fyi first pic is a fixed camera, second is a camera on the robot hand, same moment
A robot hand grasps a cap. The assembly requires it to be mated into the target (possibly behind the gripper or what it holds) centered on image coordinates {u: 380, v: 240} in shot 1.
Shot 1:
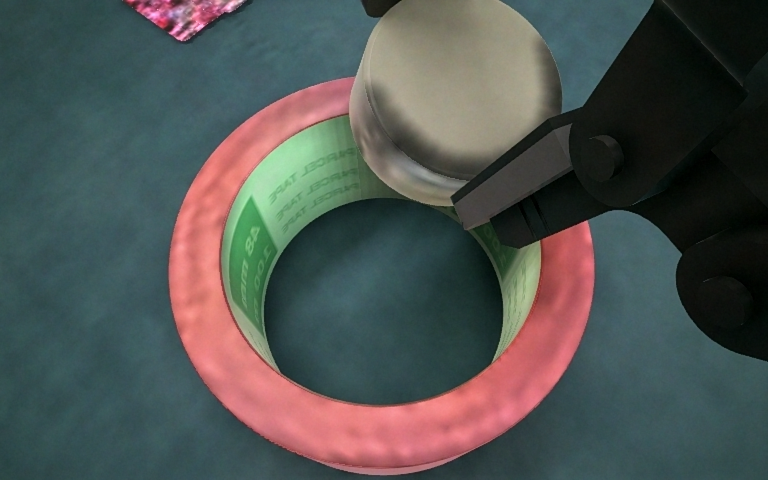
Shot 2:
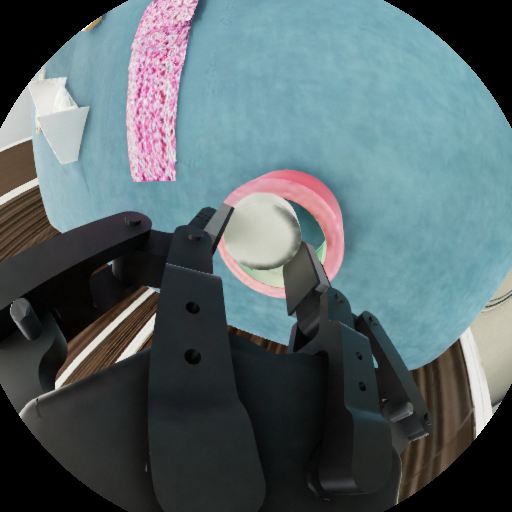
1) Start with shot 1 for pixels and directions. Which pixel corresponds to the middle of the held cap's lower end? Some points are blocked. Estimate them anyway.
x=438, y=119

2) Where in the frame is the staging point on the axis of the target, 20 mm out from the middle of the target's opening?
x=378, y=199

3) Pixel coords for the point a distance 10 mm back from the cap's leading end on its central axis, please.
x=453, y=98

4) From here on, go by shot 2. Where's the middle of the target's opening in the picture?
x=274, y=247

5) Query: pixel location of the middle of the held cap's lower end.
x=263, y=225

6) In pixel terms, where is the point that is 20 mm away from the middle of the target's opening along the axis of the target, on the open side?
x=265, y=262

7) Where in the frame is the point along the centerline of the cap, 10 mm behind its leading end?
x=262, y=232

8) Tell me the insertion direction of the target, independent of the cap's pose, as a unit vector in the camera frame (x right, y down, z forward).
[0.35, -0.51, 0.78]

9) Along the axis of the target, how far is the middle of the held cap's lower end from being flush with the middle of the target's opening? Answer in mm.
18 mm

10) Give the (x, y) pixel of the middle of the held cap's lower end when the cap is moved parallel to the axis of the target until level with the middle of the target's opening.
x=271, y=215

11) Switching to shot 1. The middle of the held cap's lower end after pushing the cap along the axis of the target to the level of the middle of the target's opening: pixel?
x=433, y=162

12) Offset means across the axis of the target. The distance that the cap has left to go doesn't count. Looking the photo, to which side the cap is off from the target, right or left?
Right

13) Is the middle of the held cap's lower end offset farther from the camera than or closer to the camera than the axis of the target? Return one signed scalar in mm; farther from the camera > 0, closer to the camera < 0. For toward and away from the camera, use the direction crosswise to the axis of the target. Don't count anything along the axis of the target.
22

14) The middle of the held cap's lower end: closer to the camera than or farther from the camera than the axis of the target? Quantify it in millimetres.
22 mm farther

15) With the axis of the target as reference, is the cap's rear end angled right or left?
right

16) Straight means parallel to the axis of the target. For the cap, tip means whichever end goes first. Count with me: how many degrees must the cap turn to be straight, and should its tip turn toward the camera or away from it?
10.8 degrees, toward the camera.

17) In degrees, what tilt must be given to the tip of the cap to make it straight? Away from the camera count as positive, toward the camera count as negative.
-10.8°
